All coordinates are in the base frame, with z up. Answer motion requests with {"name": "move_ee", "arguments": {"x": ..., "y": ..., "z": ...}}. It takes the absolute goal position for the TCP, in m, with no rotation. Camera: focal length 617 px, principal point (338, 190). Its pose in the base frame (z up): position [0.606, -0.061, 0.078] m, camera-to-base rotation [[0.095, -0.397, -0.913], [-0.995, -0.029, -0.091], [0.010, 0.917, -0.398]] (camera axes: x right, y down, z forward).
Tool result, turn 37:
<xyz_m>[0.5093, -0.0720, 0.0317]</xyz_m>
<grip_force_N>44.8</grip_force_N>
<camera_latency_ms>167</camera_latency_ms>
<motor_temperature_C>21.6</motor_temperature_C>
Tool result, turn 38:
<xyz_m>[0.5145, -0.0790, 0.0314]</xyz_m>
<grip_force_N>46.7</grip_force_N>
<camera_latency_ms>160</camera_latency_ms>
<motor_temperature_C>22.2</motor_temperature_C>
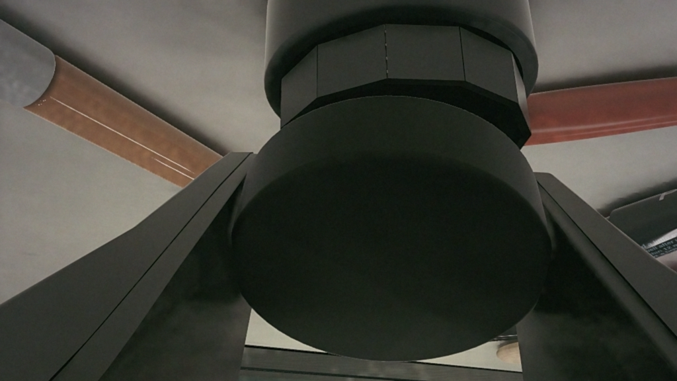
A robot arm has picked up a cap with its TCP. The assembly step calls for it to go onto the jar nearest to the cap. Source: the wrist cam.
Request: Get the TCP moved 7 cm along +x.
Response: {"name": "move_ee", "arguments": {"x": 0.5845, "y": -0.0790, "z": 0.0314}}
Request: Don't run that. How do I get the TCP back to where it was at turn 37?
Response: {"name": "move_ee", "arguments": {"x": 0.5093, "y": -0.0720, "z": 0.0317}}
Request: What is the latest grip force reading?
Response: 46.7 N
